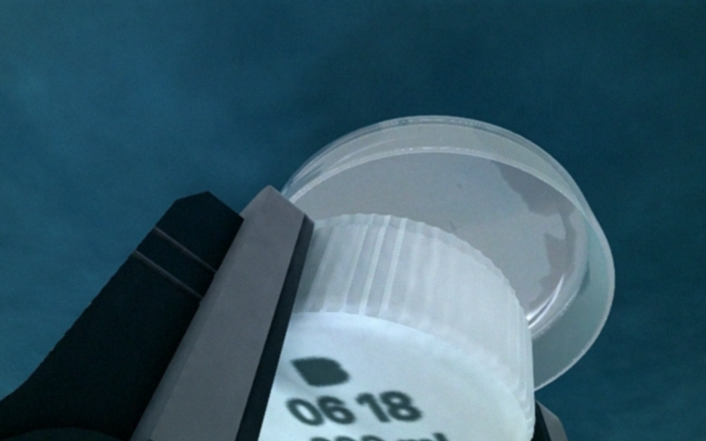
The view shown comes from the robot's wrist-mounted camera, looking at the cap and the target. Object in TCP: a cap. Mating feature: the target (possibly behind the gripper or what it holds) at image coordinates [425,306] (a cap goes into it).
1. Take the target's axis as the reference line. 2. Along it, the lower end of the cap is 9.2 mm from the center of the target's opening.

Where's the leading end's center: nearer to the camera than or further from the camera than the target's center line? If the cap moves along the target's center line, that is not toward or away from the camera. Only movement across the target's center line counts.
nearer

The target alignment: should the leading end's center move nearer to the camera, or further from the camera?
further

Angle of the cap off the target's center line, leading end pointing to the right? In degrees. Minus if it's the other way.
8

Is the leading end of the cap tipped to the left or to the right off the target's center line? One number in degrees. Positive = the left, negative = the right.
-8

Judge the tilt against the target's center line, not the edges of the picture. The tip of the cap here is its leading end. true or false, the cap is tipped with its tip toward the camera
true

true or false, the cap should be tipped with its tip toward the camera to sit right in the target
false

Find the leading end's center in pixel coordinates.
[384, 315]

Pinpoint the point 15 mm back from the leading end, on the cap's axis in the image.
[364, 405]

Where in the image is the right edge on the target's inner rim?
[605, 309]

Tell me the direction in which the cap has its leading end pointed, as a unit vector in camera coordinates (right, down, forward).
[0.22, -0.62, 0.75]

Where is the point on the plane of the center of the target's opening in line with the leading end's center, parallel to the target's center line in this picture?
[386, 275]
